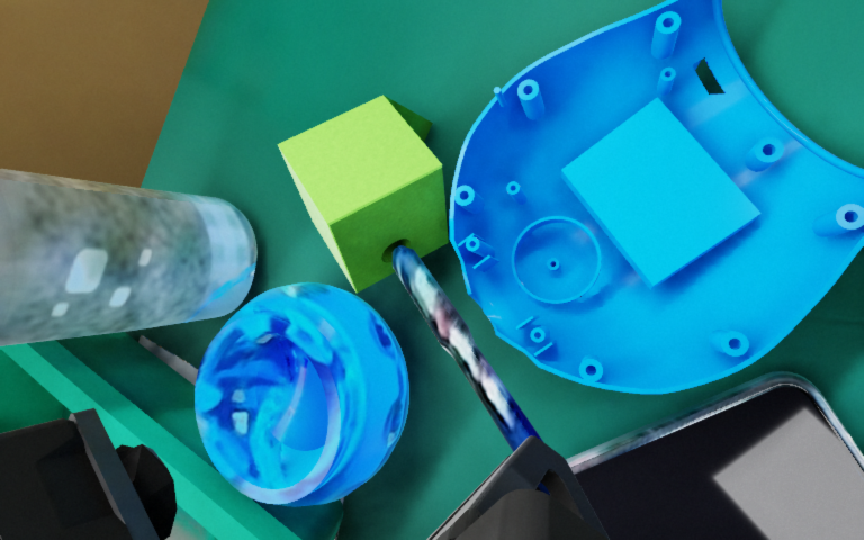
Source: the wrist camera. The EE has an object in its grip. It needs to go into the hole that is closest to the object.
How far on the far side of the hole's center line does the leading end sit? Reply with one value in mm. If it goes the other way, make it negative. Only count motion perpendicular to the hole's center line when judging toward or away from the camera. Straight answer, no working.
-3.8

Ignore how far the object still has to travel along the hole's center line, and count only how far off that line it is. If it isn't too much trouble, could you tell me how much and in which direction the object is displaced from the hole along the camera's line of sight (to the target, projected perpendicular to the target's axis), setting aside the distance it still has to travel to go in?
3.8 mm toward the camera

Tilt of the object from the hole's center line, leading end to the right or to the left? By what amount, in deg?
1° right
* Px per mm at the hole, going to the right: 2.2
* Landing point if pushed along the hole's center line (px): (395, 246)
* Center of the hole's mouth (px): (396, 250)
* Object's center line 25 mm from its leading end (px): (424, 289)

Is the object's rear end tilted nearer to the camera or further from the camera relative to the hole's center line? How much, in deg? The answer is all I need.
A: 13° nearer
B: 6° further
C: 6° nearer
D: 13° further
C

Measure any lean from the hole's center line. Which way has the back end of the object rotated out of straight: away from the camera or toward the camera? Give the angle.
Toward the camera, 6°
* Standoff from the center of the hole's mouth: 2.6 mm
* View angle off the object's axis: 52°
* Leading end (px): (398, 250)
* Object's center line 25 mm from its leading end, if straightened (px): (426, 291)
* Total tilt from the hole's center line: 6°
